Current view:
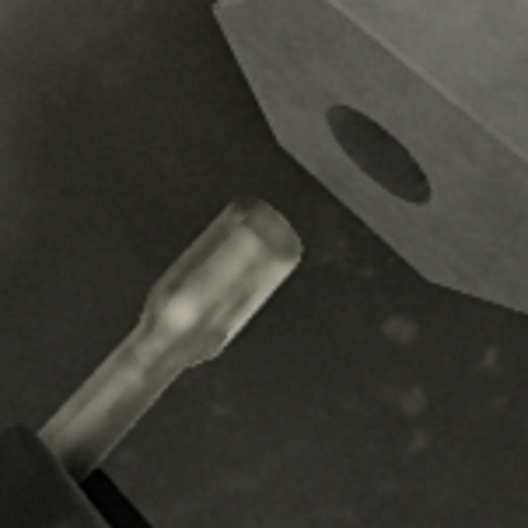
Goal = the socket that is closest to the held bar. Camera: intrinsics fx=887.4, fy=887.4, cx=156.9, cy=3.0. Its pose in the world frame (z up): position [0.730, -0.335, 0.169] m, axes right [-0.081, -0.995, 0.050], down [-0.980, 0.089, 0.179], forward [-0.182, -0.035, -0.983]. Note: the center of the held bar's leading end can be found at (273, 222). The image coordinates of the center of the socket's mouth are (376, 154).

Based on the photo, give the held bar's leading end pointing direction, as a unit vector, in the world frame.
[0.49, -0.76, -0.42]

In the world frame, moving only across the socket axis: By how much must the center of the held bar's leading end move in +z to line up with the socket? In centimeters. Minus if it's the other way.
0.47

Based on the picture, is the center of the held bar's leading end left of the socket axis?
Yes

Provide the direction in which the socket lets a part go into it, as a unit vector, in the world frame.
[0.50, -0.79, -0.36]

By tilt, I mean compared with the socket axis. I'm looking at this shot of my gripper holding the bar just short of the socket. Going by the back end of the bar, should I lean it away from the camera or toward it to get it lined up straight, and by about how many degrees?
Away from the camera, 3°

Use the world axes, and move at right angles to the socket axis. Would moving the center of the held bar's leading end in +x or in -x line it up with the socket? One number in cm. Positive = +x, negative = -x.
0.00

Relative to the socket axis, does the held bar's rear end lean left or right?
Right

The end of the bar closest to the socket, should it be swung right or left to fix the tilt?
It should be swung right.
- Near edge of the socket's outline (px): (394, 137)
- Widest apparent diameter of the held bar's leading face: 89 px
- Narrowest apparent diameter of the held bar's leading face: 24 px
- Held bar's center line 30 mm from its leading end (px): (107, 404)
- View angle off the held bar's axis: 74 deg
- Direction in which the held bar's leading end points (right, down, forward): [0.69, -0.63, 0.35]
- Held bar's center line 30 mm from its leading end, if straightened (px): (100, 396)
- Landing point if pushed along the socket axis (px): (350, 144)
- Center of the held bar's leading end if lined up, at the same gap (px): (297, 236)
